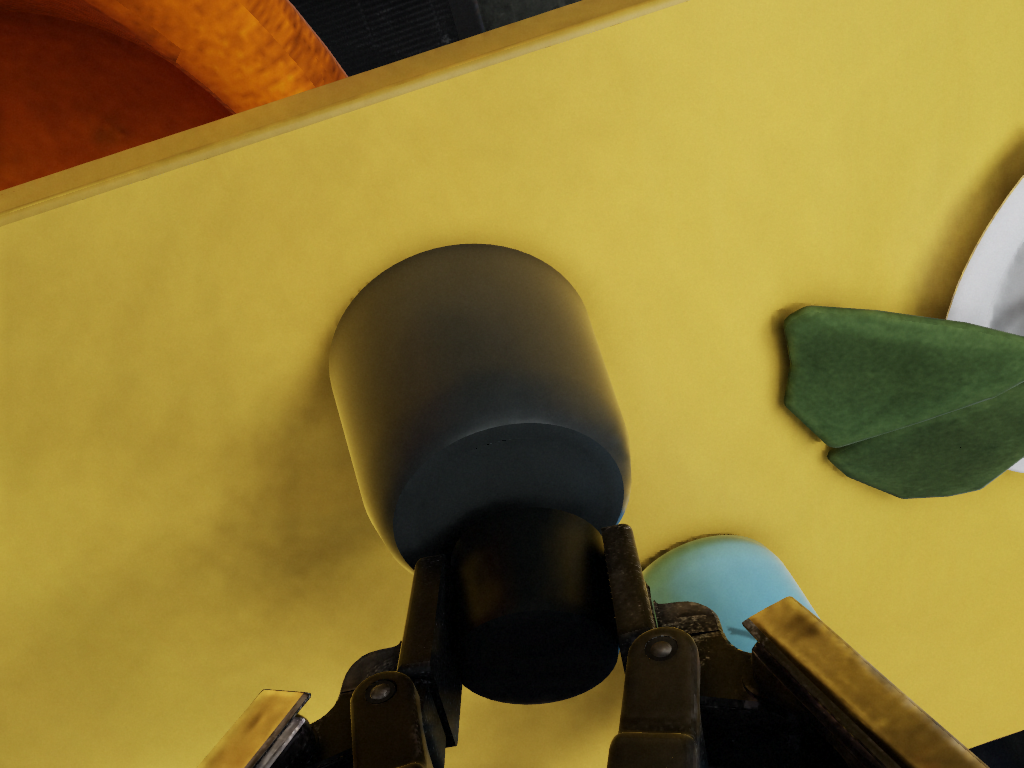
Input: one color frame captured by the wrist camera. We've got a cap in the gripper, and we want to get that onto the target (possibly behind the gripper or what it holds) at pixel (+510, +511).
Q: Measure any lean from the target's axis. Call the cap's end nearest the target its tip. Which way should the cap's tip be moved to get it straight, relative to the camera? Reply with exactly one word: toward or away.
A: away

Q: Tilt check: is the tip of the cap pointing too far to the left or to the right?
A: right

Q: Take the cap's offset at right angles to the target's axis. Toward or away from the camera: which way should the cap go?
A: Toward the camera

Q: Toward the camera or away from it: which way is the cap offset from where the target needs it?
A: Away

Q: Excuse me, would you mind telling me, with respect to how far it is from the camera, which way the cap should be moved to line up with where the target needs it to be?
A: Nearer the camera

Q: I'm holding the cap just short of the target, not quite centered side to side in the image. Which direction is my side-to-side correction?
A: Leftward.
